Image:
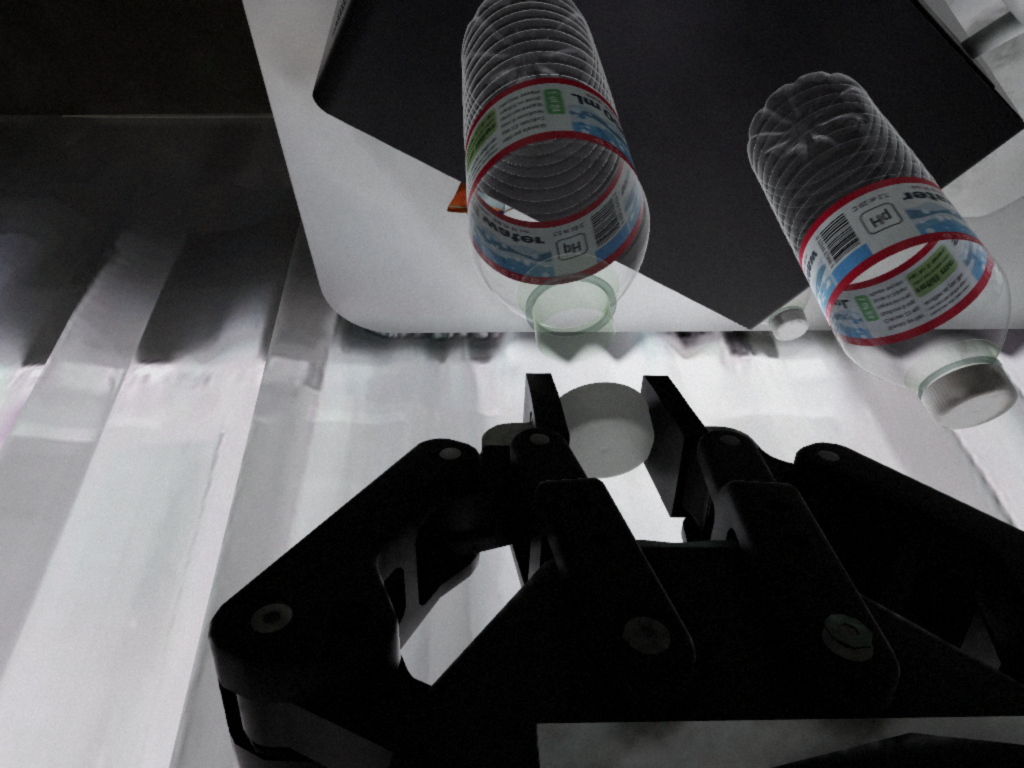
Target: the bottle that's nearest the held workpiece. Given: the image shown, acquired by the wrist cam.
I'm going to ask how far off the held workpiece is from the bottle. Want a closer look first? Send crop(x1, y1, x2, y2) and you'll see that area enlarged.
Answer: crop(480, 210, 760, 490)
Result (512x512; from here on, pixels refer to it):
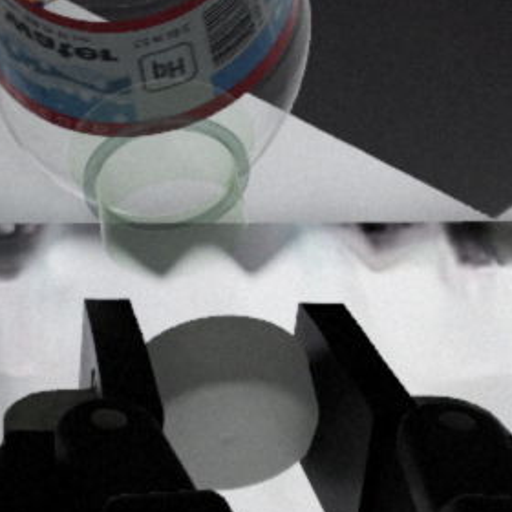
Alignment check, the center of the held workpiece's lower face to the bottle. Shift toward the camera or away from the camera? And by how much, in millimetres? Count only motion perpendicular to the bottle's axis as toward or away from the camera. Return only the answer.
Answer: toward, 1.9 mm
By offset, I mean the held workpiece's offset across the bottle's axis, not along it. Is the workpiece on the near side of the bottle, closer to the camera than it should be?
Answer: No
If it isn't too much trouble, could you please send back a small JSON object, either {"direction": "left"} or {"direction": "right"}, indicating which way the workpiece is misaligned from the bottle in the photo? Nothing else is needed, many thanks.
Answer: {"direction": "right"}
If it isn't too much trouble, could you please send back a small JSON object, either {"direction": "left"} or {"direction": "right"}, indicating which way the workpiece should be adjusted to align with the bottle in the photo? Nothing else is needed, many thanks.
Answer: {"direction": "left"}
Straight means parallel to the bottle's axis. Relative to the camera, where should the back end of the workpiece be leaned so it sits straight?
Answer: Away from the camera
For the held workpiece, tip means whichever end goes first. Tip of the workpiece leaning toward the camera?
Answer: No
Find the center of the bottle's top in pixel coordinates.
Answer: [166, 183]
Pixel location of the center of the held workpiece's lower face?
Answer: [215, 379]
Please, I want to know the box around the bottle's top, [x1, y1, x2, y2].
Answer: [82, 120, 250, 238]
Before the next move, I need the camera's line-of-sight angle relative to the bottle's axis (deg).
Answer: 46°
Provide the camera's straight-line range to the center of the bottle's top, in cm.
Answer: 19.2 cm
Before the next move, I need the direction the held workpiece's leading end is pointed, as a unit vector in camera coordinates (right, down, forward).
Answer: [-0.04, -0.71, 0.70]
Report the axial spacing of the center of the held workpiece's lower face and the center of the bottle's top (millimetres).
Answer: 39.6 mm
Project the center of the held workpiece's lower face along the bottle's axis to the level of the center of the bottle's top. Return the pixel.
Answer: [181, 188]
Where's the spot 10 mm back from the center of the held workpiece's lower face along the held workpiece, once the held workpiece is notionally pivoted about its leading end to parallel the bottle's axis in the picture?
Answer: [225, 437]
